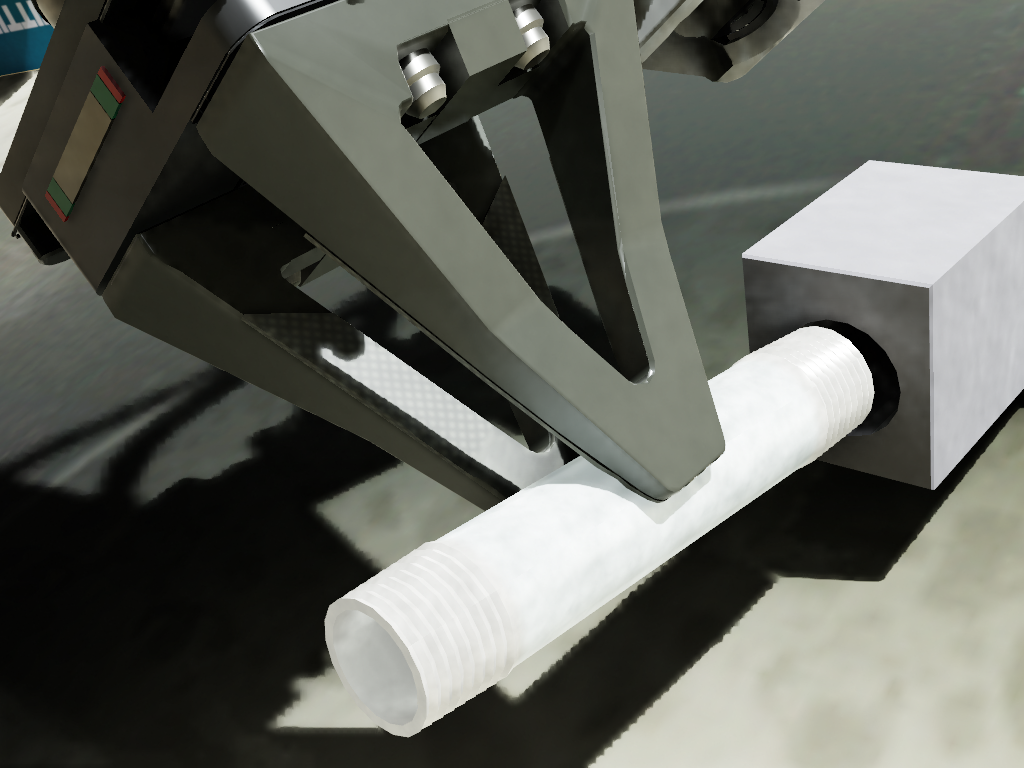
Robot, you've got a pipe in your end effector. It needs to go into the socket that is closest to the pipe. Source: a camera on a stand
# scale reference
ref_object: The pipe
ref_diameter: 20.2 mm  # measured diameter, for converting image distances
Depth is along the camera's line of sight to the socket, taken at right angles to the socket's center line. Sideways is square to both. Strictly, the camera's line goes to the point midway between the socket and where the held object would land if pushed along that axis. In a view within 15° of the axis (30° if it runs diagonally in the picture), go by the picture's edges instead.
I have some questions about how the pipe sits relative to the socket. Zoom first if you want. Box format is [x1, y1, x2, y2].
[530, 220, 970, 660]
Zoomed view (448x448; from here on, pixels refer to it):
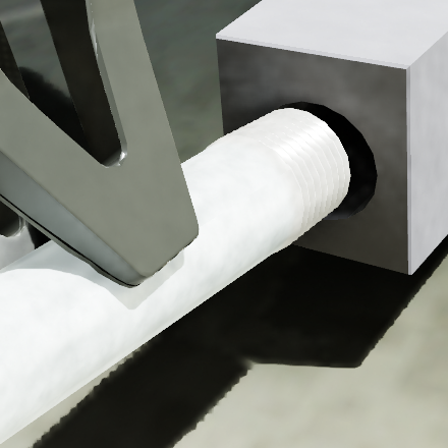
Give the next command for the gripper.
Swing the pipe's rear end 6° down in the image, pivoting on its leading end. Shift the pipe 1.7 mm down in the image. Then guide it straight in.
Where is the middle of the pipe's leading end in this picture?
[299, 162]
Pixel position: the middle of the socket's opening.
[315, 161]
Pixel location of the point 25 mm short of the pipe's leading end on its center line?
[208, 220]
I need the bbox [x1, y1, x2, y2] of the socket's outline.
[256, 102, 377, 219]
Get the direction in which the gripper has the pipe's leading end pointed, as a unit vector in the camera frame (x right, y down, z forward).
[0.70, -0.36, 0.62]
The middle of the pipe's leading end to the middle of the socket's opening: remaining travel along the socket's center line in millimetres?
2.8 mm
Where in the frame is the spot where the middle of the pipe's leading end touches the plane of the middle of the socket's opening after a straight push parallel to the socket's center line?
[307, 154]
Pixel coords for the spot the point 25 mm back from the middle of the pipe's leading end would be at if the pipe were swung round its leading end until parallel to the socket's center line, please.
[219, 235]
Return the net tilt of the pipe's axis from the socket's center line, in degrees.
6
